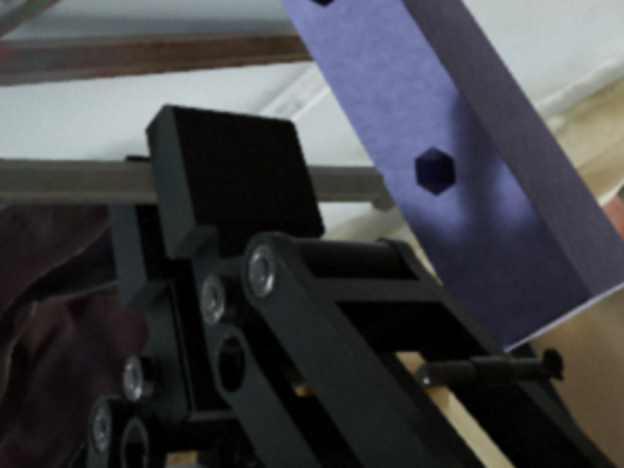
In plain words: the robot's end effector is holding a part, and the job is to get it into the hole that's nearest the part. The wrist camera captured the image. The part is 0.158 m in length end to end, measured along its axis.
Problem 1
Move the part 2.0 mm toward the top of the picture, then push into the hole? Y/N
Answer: No. Swing the part's rear end 24° nearer to the camera, pivoting on its leading end. Then make that move, and slide it straight in.
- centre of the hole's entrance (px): [435, 171]
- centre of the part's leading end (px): [375, 184]
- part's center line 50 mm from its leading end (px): [56, 182]
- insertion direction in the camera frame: [0.49, 0.17, 0.86]
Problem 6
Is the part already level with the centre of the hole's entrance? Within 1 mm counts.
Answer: no
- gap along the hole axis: 25.1 mm
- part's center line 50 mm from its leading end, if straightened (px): [174, 188]
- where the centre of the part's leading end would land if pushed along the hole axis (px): [436, 183]
